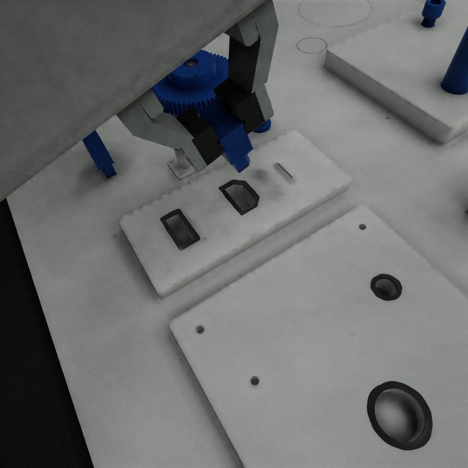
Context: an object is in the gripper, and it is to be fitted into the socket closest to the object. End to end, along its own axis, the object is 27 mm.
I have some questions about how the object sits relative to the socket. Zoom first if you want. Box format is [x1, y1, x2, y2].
[160, 60, 340, 240]
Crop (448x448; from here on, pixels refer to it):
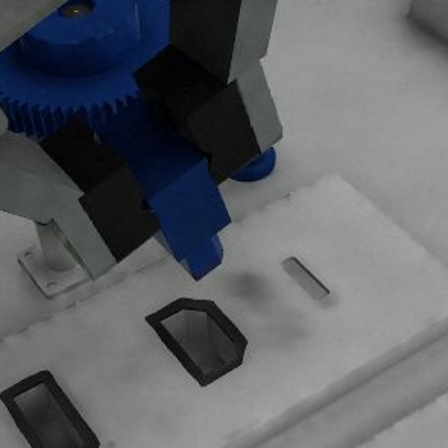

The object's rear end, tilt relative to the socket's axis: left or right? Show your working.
Lower end at (189, 244)
20 mm back along its center line: (156, 175)
If it were straight, that would be at (180, 161)
The difference has a component of 26.0 px left
At about 5.76 px/mm, that's 26.0 / 5.76 = 4.5 mm
Its rear end leans asin(4.5 / 20) = 13° that way, so its lower end points right
Answer: left

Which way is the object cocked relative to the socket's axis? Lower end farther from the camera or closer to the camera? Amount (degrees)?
farther, 6°

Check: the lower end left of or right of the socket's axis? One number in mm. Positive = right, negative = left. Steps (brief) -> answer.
Lower end at (189, 244), socket at (200, 336)
Gap along the axis ≈ 23.1 mm
Pushed straight in, it lands at (197, 322)
Its miss has a component of 2.0 px left
Scale that way ≈ 4.67 px/mm
Offset = 2.0 / 4.67 = 0.4 mm
Answer: -0.4

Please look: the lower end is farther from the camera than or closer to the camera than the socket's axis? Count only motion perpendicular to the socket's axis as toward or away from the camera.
farther

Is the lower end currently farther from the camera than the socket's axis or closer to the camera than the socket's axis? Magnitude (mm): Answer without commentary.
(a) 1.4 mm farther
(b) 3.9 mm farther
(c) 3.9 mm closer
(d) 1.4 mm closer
b
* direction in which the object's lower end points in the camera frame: [0.29, 0.42, 0.86]
